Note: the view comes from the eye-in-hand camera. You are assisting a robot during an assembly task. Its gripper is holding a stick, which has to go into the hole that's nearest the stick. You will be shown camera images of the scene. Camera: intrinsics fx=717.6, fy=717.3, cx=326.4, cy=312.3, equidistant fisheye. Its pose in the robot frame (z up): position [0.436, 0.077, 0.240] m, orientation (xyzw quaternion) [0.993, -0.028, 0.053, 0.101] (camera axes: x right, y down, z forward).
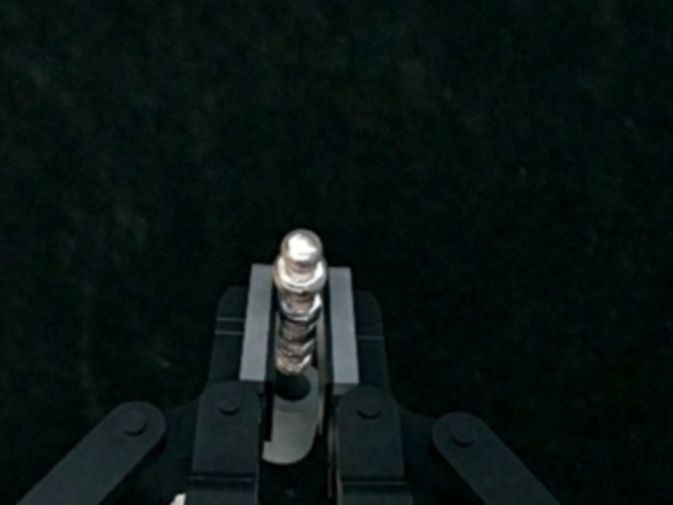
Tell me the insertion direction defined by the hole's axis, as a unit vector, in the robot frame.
[-0.14, -0.82, -0.56]
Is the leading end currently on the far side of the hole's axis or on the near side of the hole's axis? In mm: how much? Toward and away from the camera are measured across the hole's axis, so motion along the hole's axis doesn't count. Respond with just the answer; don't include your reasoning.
far side, 5.3 mm
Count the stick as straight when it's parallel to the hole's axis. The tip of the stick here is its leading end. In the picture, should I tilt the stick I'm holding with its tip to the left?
Yes
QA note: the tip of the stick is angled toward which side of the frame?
Right
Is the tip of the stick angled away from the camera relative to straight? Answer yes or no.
yes
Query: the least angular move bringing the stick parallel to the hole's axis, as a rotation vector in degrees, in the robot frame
[-24, 7, -5]
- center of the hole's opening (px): (290, 385)
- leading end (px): (293, 358)
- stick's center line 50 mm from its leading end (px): (297, 298)
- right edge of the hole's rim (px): (310, 389)
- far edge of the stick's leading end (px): (296, 341)
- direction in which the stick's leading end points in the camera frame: [-0.07, 0.35, 0.94]
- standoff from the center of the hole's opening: 6.2 mm
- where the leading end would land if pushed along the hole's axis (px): (290, 371)
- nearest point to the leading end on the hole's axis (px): (293, 372)
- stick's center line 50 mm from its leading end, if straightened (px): (319, 231)
